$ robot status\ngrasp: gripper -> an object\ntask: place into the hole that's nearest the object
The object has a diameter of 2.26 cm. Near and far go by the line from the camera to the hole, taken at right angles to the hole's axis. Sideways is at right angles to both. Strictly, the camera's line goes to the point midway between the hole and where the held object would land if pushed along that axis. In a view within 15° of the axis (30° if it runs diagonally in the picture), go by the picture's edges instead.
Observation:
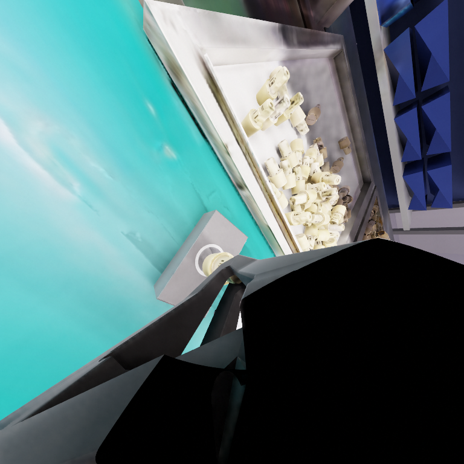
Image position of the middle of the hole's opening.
(210, 260)
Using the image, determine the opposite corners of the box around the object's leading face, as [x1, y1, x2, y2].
[202, 253, 224, 278]
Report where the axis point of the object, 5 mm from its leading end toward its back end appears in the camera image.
(216, 266)
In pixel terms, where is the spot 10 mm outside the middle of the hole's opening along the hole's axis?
(216, 262)
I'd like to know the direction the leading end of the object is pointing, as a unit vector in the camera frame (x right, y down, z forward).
[-0.48, 0.12, 0.87]
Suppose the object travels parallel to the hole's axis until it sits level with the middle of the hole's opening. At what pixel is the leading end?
(209, 263)
